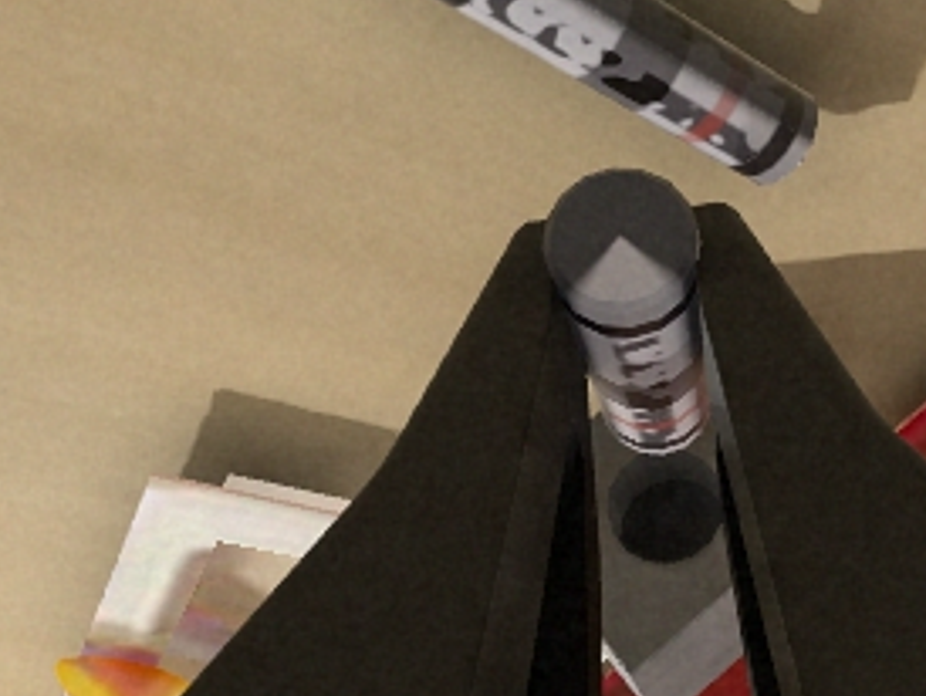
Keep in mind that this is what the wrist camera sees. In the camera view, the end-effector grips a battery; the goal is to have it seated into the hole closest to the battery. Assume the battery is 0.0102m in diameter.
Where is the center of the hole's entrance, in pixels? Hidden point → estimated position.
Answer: [665, 504]
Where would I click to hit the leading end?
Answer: [657, 403]
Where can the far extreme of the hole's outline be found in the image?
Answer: [648, 450]
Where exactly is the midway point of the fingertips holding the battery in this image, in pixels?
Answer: [633, 272]
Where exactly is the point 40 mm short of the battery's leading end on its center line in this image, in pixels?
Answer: [624, 256]
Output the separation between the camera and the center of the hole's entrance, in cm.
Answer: 15.6 cm
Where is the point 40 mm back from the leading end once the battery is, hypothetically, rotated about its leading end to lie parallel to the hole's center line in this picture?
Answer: [598, 196]
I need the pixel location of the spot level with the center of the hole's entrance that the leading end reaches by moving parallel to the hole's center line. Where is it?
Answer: [679, 477]
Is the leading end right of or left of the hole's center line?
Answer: right
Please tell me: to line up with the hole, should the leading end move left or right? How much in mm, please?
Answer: left, 2 mm
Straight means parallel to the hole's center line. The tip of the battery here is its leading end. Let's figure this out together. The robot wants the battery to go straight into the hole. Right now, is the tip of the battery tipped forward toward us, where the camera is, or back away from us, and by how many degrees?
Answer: Back away from us, 7.1 degrees.
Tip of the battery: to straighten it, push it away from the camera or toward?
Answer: Toward
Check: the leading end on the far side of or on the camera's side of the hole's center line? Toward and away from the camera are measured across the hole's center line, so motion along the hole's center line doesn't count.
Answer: far side
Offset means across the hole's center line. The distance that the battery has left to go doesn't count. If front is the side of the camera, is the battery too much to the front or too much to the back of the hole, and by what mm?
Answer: Too much to the back, 2 mm.
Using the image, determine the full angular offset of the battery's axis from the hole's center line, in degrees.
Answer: 7.1°
